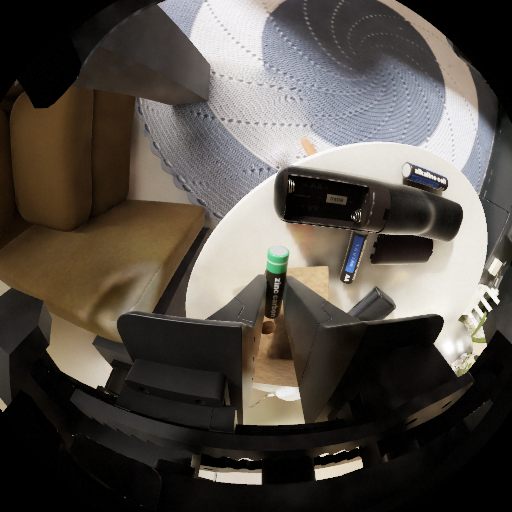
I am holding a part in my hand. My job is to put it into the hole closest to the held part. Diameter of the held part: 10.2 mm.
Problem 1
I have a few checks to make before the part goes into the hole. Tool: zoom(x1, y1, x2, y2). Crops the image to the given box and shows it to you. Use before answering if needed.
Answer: zoom(220, 260, 320, 360)
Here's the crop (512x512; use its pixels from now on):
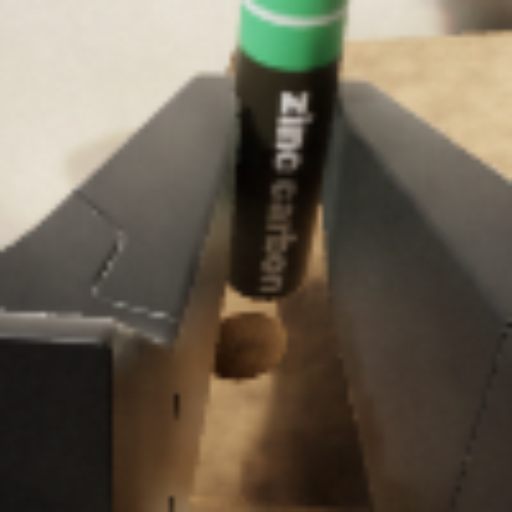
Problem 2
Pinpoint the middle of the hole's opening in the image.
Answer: x=243, y=345
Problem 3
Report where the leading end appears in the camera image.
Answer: x=262, y=276
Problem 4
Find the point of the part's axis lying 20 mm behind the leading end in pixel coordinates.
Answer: x=278, y=150
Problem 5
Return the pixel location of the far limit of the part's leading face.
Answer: x=254, y=244
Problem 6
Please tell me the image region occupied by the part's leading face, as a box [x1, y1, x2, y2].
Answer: [219, 244, 305, 309]
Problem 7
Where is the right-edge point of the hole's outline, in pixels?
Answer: x=286, y=333
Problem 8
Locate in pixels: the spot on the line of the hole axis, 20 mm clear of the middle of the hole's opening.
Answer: x=209, y=238
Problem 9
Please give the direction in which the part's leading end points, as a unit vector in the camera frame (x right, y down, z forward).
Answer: [-0.03, 0.83, 0.55]
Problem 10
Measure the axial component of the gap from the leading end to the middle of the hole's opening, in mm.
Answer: 13.0 mm
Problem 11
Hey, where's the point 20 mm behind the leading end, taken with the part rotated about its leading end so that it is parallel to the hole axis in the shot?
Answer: x=228, y=150
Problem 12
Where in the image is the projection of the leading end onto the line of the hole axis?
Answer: x=222, y=279
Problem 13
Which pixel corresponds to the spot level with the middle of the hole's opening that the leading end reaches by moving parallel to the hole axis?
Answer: x=281, y=343
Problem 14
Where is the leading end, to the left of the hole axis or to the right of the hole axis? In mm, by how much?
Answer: Right, 4.6 mm
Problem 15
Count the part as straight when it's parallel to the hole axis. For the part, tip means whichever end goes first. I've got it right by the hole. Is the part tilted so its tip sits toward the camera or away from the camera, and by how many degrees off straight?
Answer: Tip away from the camera, 4.5°
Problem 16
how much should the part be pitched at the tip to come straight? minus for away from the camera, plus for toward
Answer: +4.5°
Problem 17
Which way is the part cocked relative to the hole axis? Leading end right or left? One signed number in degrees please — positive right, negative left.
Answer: -14.1
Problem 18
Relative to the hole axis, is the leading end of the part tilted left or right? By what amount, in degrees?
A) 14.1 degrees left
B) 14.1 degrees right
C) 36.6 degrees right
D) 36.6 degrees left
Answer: A
